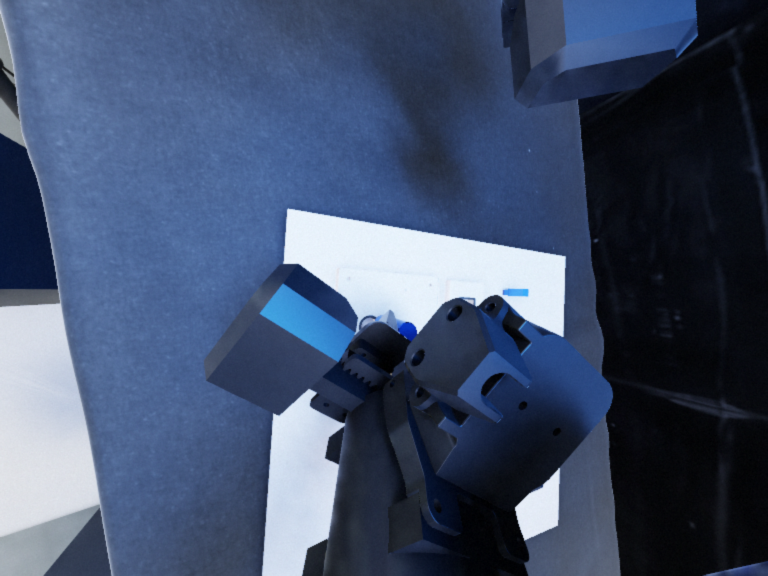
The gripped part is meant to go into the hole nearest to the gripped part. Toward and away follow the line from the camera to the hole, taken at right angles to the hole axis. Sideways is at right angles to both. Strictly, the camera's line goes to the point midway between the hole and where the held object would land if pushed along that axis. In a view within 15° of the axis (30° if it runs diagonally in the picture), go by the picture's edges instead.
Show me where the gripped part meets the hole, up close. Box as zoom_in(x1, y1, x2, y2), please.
zoom_in(350, 260, 450, 360)
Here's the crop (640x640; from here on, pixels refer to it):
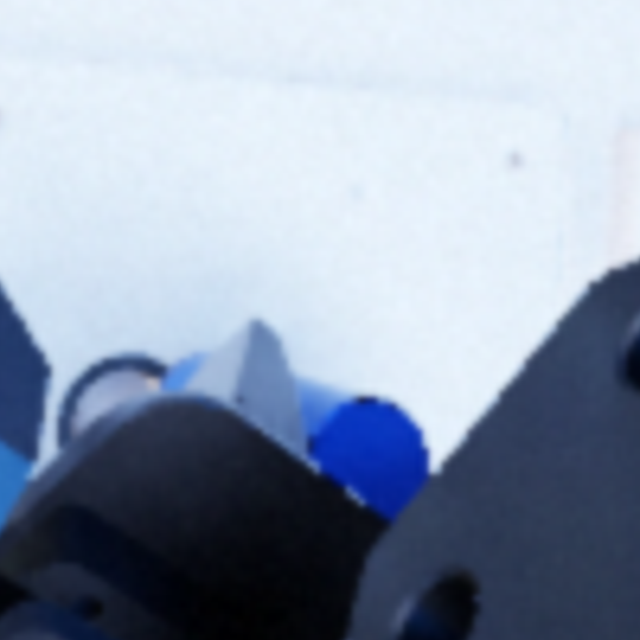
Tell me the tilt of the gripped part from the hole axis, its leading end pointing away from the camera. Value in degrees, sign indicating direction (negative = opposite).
0
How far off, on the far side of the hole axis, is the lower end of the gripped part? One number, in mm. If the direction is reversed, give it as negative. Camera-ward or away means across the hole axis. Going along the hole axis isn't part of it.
3
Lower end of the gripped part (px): (205, 407)
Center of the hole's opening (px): (126, 426)
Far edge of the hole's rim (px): (176, 443)
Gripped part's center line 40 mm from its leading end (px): (329, 453)
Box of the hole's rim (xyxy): [72, 369, 179, 482]
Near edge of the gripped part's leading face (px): (155, 390)
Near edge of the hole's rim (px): (75, 409)
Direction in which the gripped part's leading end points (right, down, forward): [-0.37, 0.00, 0.93]
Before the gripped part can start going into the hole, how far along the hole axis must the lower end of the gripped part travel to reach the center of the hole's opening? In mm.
Unclear from this far: about 0 to 25 mm. A closer look would help.
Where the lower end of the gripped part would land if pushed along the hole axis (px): (157, 392)
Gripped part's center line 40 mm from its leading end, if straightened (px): (333, 447)
